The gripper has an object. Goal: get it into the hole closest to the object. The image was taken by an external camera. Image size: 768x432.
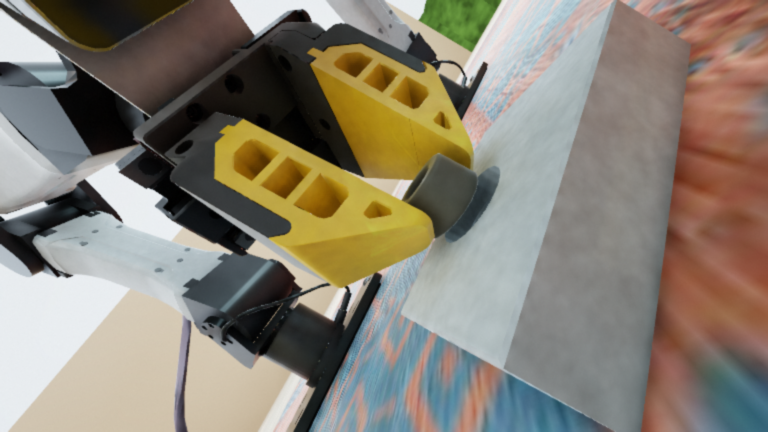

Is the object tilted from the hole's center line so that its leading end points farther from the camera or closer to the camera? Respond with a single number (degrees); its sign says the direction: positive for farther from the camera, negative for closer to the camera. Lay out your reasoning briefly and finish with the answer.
If it were straight, the object would be seen about 76° from end-on
It's seen about 72° from end-on
Its rear end leans 76 - 72 = 4° closer to the camera, so its leading end points farther from the camera
So: 4
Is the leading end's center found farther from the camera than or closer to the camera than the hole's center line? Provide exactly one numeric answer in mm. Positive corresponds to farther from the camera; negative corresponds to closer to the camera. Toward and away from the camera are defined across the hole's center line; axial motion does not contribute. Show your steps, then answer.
Leading end at (451, 206), hole at (469, 204)
Gap along the axis ≈ 3.0 mm
Pushed straight in, it lands at (459, 211)
Its miss has a component of 4.4 px farther from the camera
Scale that way ≈ 0.93 px/mm
Offset = 4.4 / 0.93 = 4.7 mm
So: 4.7
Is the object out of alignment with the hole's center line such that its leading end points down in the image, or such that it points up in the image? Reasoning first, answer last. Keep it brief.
Leading end at (451, 206)
10 mm back along its center line: (426, 190)
If it were straight, that would be at (425, 191)
The difference has a component of 2.0 px up in the image
At about 3.18 px/mm, that's 2.0 / 3.18 = 0.6 mm
Its rear end leans asin(0.6 / 10) = 3° that way, so its leading end points down in the image
So: down
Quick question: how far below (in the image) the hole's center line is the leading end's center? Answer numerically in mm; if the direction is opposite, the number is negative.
3.4
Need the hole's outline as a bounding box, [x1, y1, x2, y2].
[445, 166, 499, 243]
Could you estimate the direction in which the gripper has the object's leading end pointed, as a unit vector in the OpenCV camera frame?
[0.84, 0.53, 0.11]
